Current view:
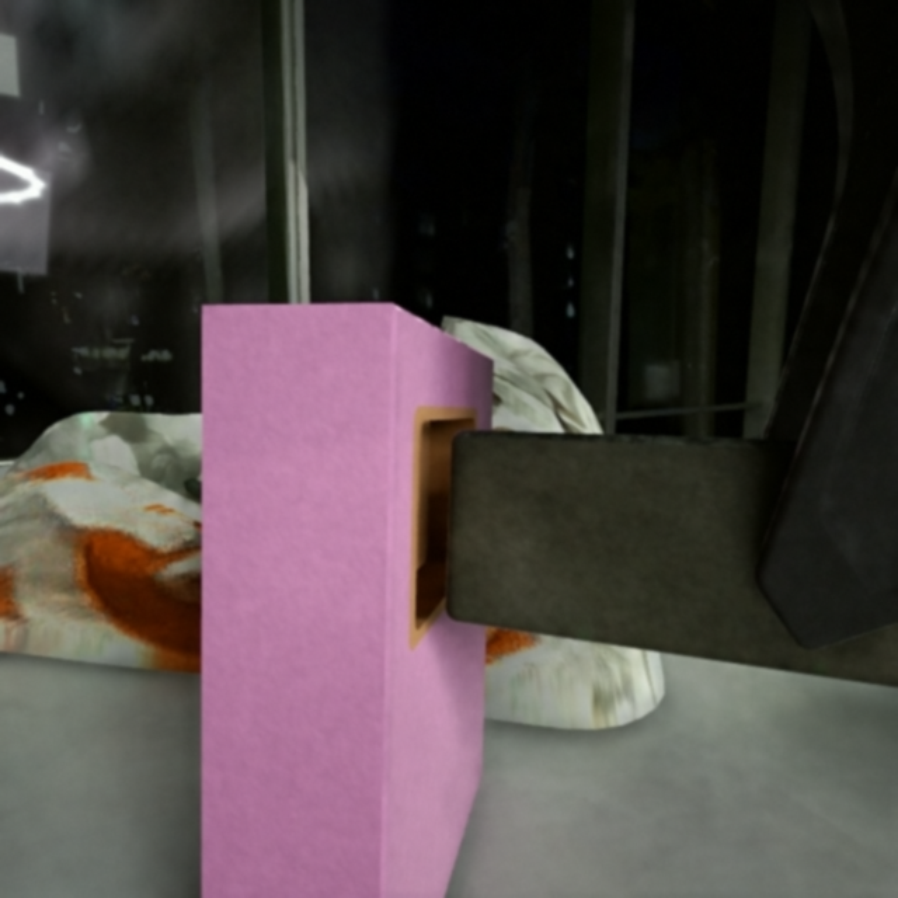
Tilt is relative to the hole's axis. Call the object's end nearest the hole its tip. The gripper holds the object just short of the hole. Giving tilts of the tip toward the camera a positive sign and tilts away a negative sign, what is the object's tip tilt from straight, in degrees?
-9°
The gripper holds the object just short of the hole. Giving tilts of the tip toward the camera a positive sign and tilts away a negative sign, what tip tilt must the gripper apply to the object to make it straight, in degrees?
+9°
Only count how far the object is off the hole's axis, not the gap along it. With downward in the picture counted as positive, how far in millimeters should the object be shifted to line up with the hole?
-1 mm
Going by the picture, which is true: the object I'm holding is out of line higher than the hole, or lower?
lower
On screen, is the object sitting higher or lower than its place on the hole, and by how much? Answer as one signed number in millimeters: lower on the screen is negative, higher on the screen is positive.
-1 mm
